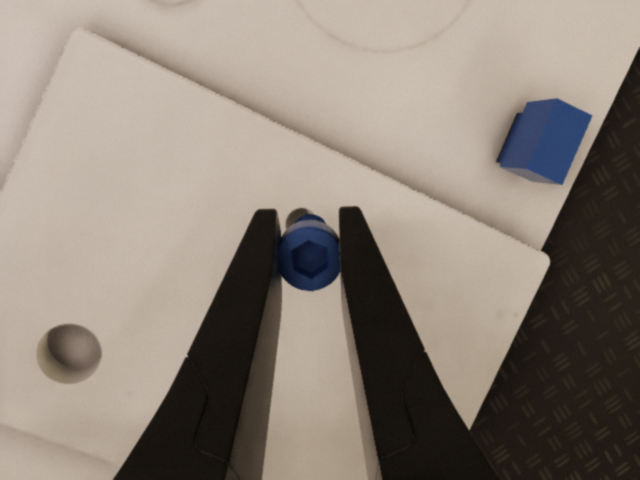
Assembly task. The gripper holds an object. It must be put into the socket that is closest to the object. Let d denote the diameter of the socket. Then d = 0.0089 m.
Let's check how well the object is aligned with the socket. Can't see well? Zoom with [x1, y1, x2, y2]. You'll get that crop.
[250, 140, 410, 300]
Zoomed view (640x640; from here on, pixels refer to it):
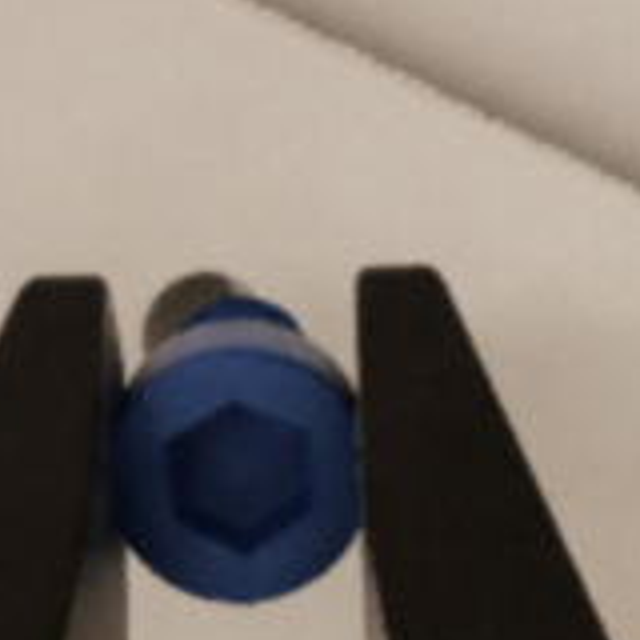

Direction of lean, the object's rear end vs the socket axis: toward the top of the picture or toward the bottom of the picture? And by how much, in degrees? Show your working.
Leading end at (240, 364)
20 mm back along its center line: (239, 441)
If it were straight, that would be at (304, 412)
The difference has a component of 28.7 px toward the bottom of the picture
At about 19.52 px/mm, that's 28.7 / 19.52 = 1.5 mm
Its rear end leans asin(1.5 / 20) = 4° that way, so its leading end points toward the top of the picture
Answer: 4° down

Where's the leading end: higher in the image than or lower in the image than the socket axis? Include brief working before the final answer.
Leading end at (240, 364), socket at (206, 336)
Gap along the axis ≈ 35.3 mm
Pushed straight in, it lands at (160, 303)
Its miss has a component of 33.5 px toward the top of the picture
Scale that way ≈ 14.13 px/mm
Offset = 33.5 / 14.13 = 2.4 mm
Answer: Higher

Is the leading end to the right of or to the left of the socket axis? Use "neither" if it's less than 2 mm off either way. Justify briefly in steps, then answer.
Leading end at (240, 364), socket at (206, 336)
Gap along the axis ≈ 35.3 mm
Pushed straight in, it lands at (160, 303)
Its miss has a component of 46.3 px left
Scale that way ≈ 14.08 px/mm
Offset = 46.3 / 14.08 = 3.3 mm
Answer: Left

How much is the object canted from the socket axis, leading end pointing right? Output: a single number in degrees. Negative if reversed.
+9

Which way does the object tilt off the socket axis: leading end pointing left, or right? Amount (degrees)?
9° right
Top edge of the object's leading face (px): (240, 293)
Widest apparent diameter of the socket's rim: 128 px
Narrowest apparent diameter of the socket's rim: 124 px
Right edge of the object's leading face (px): (312, 365)
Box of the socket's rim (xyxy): [143, 272, 269, 399]
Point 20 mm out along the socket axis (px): (253, 371)
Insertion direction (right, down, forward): [-0.17, -0.13, 0.98]
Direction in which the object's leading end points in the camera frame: [-0.01, -0.21, 0.98]
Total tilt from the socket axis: 10°
